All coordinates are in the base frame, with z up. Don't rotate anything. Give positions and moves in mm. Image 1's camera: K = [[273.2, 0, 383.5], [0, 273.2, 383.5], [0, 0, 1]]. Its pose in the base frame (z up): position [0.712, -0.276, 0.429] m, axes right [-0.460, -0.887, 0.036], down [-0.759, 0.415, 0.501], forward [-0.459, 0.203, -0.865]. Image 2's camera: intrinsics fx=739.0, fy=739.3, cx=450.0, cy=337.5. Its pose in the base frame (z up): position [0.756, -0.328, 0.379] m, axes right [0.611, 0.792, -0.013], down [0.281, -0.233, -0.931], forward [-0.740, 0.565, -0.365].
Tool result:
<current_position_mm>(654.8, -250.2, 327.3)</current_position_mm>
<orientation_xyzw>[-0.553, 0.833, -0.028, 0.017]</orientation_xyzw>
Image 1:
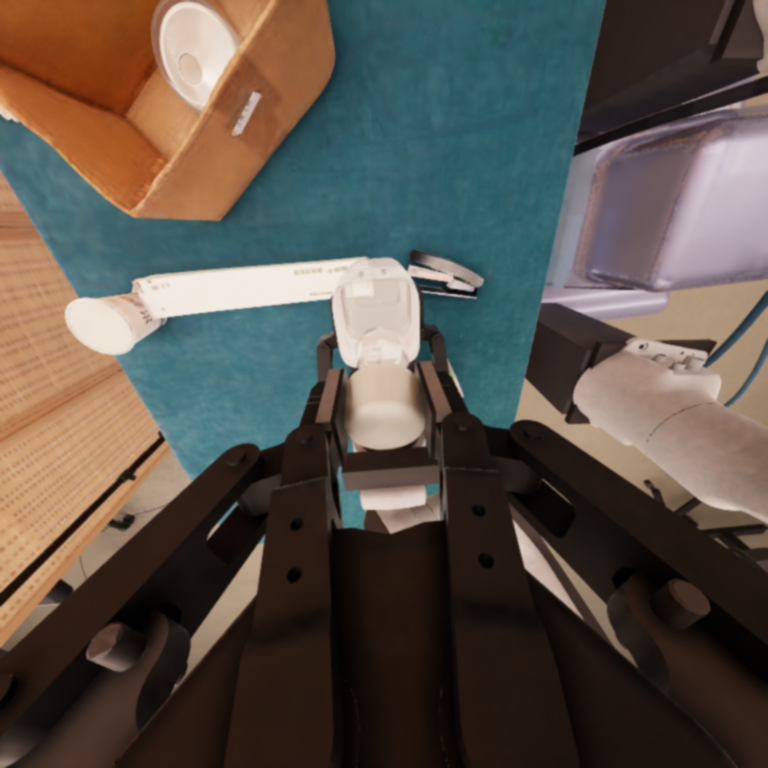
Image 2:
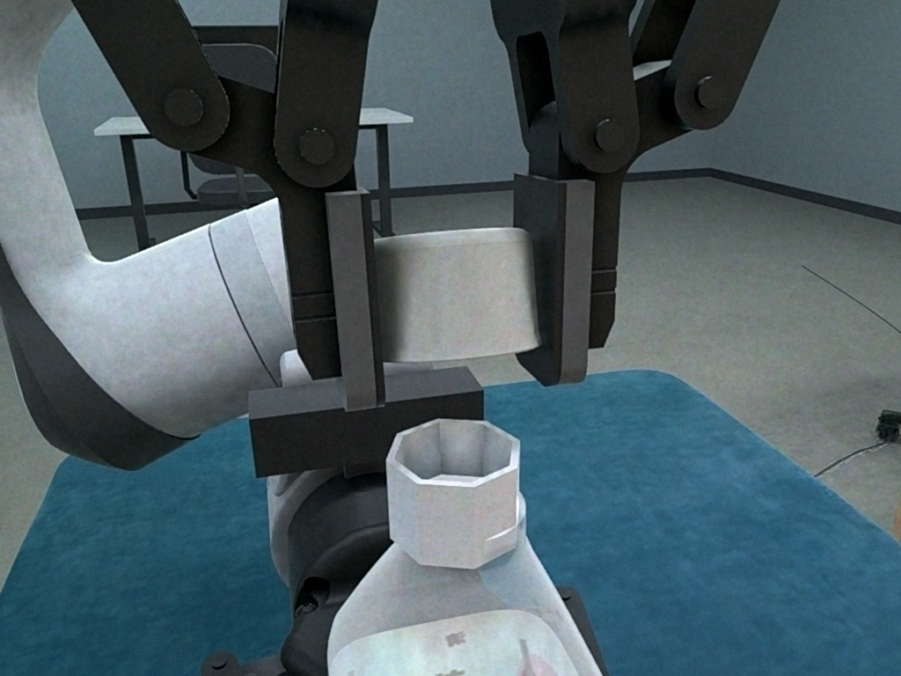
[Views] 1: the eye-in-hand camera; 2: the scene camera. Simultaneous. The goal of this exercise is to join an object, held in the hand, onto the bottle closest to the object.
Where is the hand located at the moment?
(654.8, -250.2, 327.3)

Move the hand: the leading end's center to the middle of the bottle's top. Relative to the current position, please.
(2.3, -2.1, -19.3)
